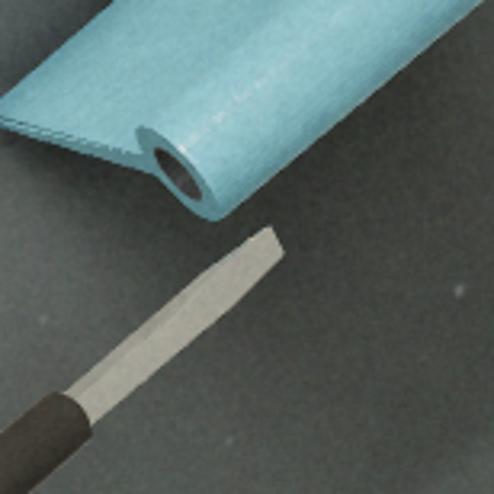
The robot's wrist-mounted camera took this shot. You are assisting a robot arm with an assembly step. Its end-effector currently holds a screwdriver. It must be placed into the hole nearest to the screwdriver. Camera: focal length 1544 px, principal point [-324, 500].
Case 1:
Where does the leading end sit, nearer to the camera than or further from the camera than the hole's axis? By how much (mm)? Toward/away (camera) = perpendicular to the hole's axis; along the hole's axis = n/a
13.6 mm nearer

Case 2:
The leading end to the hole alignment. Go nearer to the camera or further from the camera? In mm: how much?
13.6 mm further

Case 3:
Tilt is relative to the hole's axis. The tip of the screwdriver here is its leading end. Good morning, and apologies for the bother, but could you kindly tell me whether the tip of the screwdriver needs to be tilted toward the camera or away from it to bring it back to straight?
Toward

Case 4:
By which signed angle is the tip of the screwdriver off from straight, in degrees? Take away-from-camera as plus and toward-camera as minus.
+17.3°

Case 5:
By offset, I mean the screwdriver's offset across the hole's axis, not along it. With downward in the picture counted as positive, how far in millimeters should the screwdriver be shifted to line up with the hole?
-11.7 mm

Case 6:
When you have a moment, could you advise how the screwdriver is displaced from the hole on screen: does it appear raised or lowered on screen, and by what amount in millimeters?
Lowered, 11.7 mm

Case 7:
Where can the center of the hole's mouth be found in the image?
[177, 174]

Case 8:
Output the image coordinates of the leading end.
[276, 239]

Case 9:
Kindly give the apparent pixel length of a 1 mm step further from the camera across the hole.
2.6

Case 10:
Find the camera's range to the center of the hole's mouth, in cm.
17.9 cm

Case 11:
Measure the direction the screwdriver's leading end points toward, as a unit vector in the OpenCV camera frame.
[0.76, -0.62, 0.20]

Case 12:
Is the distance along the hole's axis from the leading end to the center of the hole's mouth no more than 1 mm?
Yes

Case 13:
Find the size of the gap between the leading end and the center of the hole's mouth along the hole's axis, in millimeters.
0.8

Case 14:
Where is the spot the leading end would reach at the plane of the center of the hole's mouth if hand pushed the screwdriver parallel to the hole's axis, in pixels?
[282, 234]

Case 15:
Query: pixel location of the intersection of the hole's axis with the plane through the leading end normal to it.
[171, 179]
